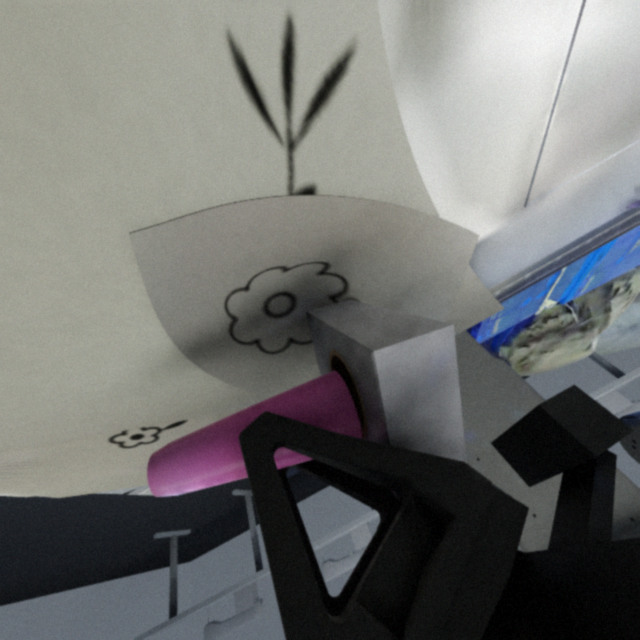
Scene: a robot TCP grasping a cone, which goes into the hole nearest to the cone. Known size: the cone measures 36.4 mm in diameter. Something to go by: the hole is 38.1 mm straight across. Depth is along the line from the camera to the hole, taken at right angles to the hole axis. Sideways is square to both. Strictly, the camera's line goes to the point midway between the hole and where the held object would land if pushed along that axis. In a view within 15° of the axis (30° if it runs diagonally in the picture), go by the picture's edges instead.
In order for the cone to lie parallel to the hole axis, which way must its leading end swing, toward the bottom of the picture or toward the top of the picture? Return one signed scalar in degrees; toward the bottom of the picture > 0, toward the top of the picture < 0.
-1
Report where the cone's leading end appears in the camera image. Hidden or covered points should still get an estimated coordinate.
(345, 406)
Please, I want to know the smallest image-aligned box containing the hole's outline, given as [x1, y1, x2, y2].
[331, 355, 364, 431]
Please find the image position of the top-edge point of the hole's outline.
(332, 356)
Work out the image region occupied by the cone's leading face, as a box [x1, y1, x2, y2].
[331, 370, 362, 446]
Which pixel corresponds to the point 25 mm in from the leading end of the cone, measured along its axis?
(296, 424)
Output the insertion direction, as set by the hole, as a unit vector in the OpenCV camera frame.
[0.93, -0.27, 0.24]
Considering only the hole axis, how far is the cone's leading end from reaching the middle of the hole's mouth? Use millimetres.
2.9 mm
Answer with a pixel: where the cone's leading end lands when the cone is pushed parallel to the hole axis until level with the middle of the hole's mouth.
(350, 404)
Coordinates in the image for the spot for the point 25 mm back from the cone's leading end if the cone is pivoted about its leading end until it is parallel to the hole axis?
(296, 425)
